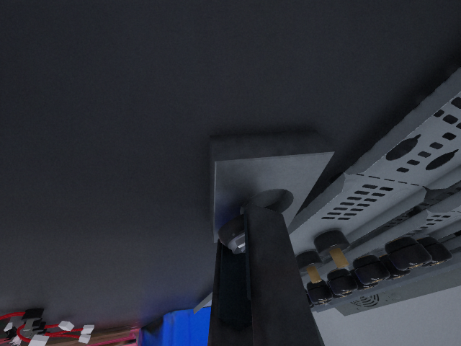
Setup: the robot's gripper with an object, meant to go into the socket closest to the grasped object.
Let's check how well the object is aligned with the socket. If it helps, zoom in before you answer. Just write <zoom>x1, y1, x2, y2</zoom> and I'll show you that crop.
<zoom>120, 120, 330, 330</zoom>
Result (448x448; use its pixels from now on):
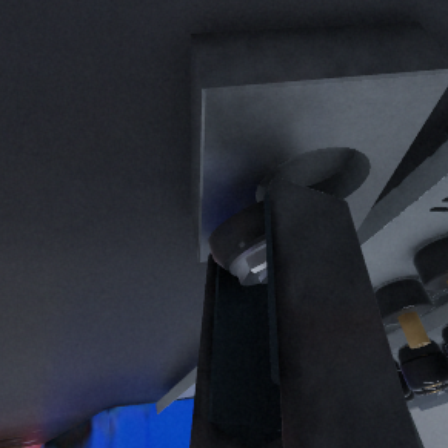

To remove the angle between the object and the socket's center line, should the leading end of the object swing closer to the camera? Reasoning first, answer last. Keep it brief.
Leading end at x=256, y=223
10 mm back along its center line: x=271, y=256
If it were straight, that would be at x=264, y=256
The difference has a component of 2.1 px farther from the camera
At about 1.45 px/mm, that's 2.1 / 1.45 = 1.4 mm
Its back end leans asin(1.4 / 10) = 8° that way, so its leading end points closer to the camera
Answer: No

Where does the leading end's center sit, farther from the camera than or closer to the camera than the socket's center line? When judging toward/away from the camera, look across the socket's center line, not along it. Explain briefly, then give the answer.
Leading end at x=256, y=223, socket at x=313, y=184
Gap along the axis ≈ 4.3 mm
Pushed straight in, it lands at x=253, y=210
Its miss has a component of 7.4 px farther from the camera
Scale that way ≈ 1.69 px/mm
Offset = 7.4 / 1.69 = 4.4 mm
Answer: Farther

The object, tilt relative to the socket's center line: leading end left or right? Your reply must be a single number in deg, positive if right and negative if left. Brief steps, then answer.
Leading end at x=256, y=223
10 mm back along its center line: x=271, y=256
If it were straight, that would be at x=264, y=256
The difference has a component of 6.5 px right
At about 3.69 px/mm, that's 6.5 / 3.69 = 1.8 mm
Its back end leans asin(1.8 / 10) = 10° that way, so its leading end points left
Answer: -10

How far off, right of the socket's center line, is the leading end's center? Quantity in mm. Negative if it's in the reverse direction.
-18.7
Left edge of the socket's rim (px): x=256, y=201
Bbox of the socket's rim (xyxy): [255, 147, 370, 214]
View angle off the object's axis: 72 degrees
